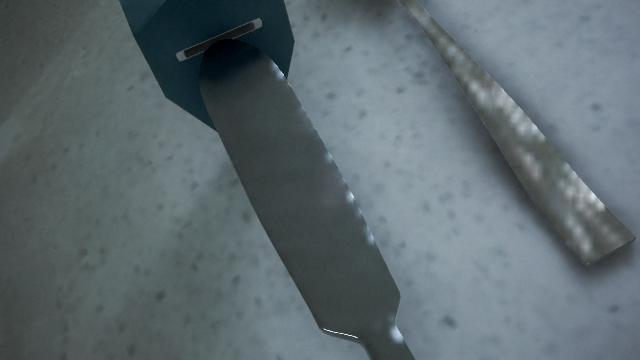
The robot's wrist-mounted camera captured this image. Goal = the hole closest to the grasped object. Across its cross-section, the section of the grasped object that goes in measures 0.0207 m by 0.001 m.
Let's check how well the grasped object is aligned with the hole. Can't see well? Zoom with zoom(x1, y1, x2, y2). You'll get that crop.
zoom(110, 0, 380, 270)
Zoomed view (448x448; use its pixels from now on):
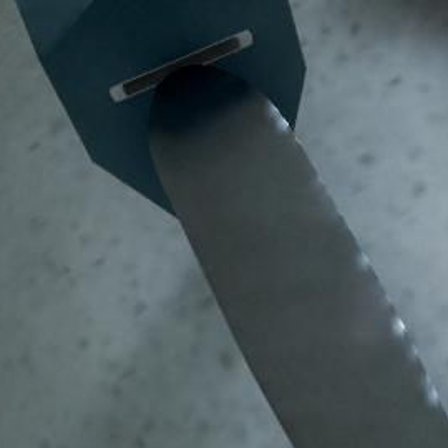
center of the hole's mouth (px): (182, 65)
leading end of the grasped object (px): (182, 68)
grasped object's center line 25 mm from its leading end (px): (232, 165)
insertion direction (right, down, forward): [-0.39, -0.70, 0.60]
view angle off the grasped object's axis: 43 deg
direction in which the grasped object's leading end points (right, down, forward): [-0.41, -0.74, 0.54]
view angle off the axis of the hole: 39 deg
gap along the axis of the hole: 1 mm
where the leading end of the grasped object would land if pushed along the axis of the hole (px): (180, 65)

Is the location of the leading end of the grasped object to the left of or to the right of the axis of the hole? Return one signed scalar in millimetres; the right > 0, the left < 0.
0

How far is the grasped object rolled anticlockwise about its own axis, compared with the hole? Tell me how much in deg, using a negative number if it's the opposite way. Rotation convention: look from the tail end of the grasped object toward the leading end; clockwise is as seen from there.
-7

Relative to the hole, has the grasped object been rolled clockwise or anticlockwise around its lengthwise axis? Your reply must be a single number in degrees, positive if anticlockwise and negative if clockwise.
-7

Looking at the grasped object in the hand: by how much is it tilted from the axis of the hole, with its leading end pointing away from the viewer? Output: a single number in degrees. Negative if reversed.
-4
